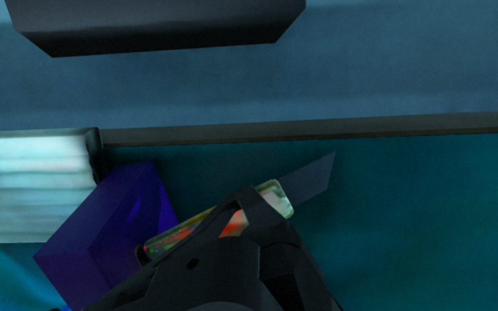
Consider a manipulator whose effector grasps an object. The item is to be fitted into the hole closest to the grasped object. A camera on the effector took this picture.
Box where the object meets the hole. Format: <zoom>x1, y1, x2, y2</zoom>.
<zoom>70, 51, 330, 311</zoom>
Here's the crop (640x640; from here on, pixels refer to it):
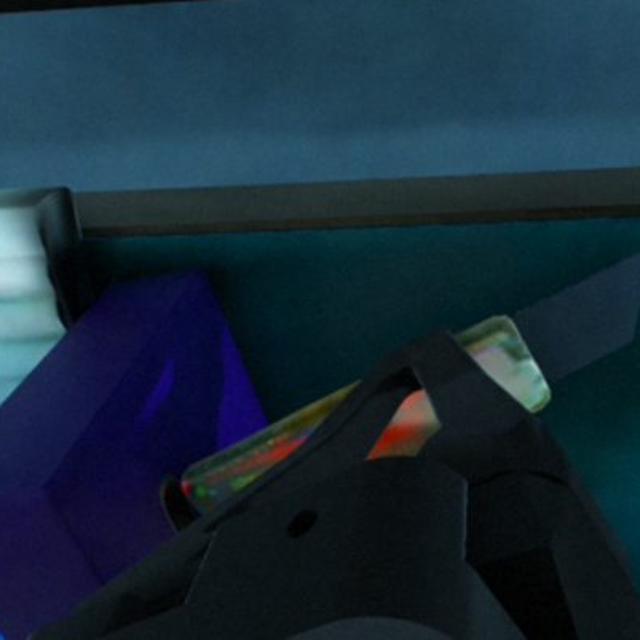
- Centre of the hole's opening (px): (188, 529)
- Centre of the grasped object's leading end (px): (210, 513)
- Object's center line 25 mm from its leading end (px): (310, 464)
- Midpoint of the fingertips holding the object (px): (448, 387)
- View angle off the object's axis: 61.2°
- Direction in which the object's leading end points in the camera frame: [-0.89, 0.46, 0.10]
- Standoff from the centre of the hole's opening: 5.1 mm
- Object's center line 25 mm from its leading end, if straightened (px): (320, 499)
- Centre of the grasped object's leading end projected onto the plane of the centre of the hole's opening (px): (188, 516)
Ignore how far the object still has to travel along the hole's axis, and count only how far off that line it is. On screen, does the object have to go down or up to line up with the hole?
Down
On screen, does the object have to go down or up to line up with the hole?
Down
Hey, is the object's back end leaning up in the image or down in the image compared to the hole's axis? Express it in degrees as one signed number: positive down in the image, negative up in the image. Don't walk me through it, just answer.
-17.1
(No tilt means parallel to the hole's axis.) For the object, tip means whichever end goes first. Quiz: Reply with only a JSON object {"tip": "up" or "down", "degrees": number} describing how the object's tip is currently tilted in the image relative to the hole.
{"tip": "down", "degrees": 17.1}
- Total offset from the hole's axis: 2.7 mm
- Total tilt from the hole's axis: 17.4°
